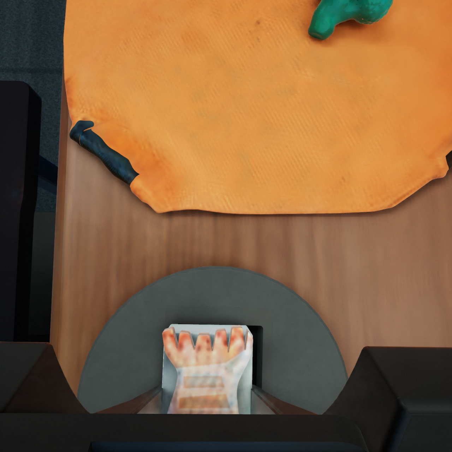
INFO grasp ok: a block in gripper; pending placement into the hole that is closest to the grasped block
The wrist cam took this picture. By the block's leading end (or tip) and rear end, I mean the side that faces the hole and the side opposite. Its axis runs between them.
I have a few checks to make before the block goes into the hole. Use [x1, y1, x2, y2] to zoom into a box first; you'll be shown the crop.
[40, 172, 320, 452]
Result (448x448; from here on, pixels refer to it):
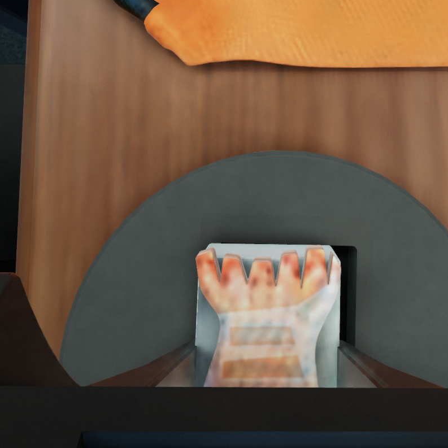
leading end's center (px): [266, 362]
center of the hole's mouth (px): [282, 372]
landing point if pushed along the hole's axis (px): [266, 361]
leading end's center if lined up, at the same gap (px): [282, 374]

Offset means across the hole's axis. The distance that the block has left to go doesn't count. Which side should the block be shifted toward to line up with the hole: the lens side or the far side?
the far side

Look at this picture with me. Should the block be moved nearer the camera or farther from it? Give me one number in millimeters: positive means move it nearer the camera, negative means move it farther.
-3.5 mm

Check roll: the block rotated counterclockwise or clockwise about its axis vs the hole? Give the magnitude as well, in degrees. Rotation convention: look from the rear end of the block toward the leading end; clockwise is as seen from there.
counterclockwise, 1°

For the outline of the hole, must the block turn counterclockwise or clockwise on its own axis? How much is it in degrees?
clockwise, 1°
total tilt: 0°
